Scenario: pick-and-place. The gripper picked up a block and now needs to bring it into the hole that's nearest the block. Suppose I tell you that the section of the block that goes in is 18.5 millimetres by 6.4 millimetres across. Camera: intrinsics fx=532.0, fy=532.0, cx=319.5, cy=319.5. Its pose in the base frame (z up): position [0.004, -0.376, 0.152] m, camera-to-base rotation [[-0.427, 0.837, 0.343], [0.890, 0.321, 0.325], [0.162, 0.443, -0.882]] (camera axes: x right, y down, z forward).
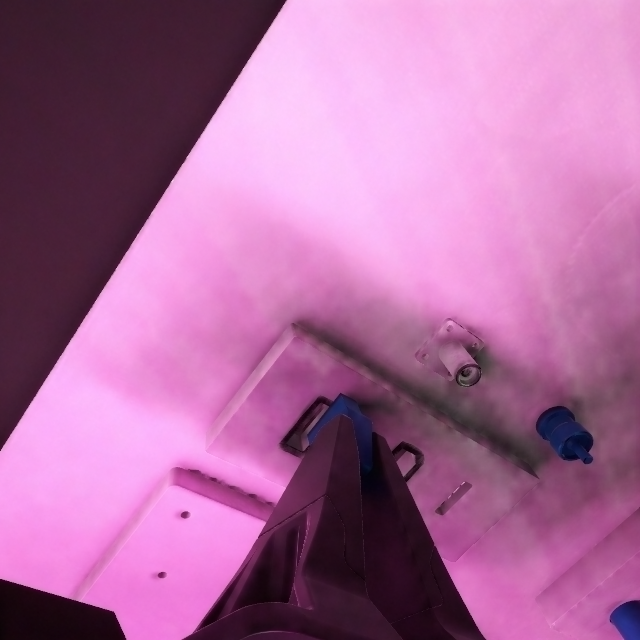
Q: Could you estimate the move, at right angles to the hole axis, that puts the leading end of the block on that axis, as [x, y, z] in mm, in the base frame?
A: [6.4, -3.7, 0.0]
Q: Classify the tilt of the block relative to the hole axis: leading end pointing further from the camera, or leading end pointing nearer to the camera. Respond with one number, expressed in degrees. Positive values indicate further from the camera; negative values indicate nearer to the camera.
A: +1
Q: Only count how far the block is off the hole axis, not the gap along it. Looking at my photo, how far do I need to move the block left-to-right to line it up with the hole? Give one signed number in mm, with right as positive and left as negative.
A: -6.9 mm
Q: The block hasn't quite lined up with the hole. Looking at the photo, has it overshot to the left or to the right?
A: It has overshot to the right.
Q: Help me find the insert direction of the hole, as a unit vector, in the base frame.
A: [0.00, 0.00, -1.00]
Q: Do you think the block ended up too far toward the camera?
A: Yes
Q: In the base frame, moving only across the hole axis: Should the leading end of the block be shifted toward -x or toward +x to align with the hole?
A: +x
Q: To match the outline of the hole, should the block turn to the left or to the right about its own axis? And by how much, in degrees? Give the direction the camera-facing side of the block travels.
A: 1° right
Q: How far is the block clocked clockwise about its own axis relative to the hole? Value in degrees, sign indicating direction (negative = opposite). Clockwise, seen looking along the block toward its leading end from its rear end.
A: -1
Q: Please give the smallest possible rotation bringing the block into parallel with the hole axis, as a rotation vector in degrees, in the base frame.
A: [0, 1, 0]
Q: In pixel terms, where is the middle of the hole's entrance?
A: x=311, y=428
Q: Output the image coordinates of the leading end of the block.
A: x=331, y=418
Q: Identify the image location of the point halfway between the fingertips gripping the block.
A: x=348, y=431
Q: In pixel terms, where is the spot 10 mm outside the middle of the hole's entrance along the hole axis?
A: x=316, y=448
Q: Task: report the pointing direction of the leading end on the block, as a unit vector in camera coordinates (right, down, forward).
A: [-0.17, -0.42, 0.89]
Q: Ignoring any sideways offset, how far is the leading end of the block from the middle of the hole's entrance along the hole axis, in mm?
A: 1.2 mm
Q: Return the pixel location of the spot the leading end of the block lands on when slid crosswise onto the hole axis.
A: x=312, y=430
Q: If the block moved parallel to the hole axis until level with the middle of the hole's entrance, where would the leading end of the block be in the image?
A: x=330, y=415
